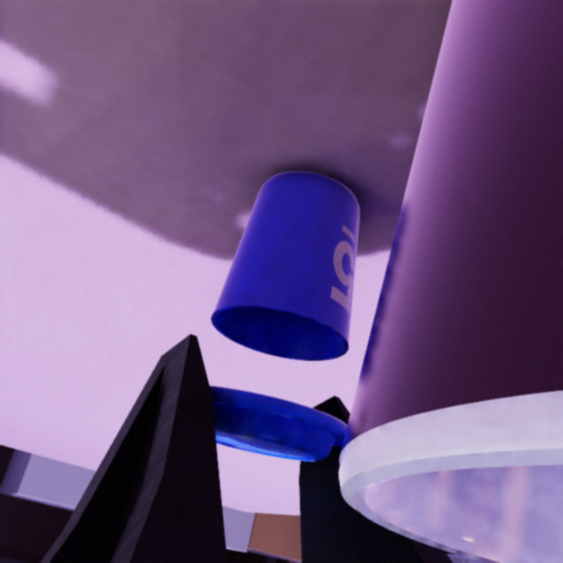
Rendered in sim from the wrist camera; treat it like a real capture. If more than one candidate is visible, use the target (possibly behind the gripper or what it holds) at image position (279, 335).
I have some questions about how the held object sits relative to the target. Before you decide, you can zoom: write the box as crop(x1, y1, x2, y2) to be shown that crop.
crop(120, 180, 410, 470)
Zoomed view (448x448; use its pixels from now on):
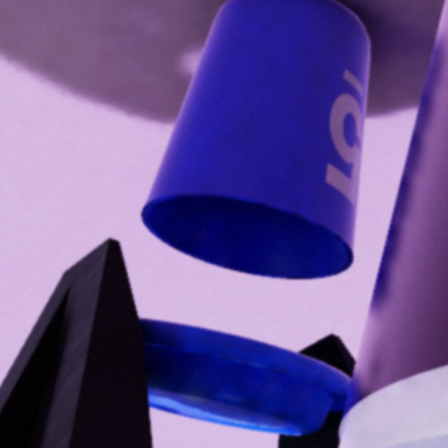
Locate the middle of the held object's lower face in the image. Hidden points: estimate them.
(216, 355)
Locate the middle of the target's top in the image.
(246, 239)
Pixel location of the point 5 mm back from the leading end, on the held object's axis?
(207, 393)
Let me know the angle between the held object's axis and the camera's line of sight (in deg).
81
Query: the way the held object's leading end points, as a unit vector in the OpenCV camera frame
[0.21, -0.92, 0.35]
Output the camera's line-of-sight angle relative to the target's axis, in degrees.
71
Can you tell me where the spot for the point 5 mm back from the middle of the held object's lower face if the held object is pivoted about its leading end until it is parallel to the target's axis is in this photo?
(207, 392)
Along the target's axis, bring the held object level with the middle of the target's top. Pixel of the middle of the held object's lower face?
(244, 230)
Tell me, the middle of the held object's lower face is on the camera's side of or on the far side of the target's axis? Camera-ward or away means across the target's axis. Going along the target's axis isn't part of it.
camera's side
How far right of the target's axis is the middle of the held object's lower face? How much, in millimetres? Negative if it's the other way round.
-0.5
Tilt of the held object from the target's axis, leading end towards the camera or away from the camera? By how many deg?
4° towards
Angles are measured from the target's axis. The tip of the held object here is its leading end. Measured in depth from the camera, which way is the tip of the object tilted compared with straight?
Toward the camera
